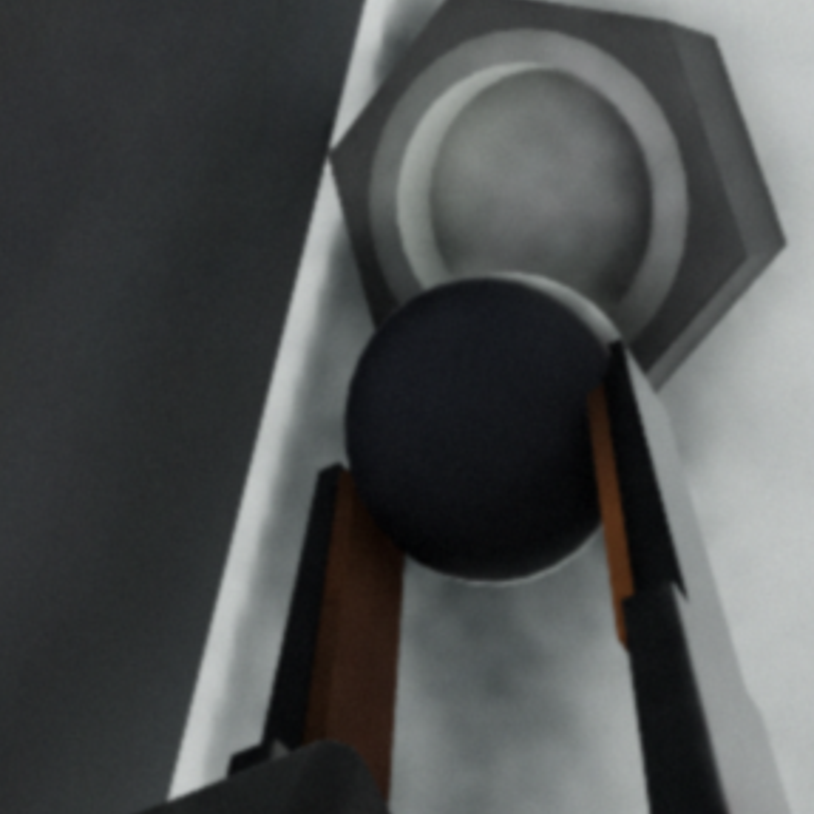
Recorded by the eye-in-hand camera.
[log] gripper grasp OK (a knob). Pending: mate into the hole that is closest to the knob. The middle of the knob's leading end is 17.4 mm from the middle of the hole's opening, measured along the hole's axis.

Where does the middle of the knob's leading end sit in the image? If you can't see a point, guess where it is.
(511, 412)

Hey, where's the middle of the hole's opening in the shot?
(519, 203)

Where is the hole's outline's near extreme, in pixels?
(647, 163)

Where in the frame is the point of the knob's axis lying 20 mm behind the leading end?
(474, 432)

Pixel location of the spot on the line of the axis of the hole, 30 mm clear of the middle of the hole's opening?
(436, 210)

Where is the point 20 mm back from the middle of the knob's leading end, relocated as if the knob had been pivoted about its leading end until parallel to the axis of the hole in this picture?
(452, 440)

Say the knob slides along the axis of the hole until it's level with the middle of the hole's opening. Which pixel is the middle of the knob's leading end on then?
(554, 391)

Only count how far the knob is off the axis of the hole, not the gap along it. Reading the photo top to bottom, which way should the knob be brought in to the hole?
Toward the top

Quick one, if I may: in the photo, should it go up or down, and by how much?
Up, 32.9 mm

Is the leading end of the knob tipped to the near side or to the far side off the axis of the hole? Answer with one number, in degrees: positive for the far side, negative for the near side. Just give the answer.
11

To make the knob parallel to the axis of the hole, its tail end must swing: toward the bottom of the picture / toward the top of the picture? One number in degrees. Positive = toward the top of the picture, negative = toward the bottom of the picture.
-1
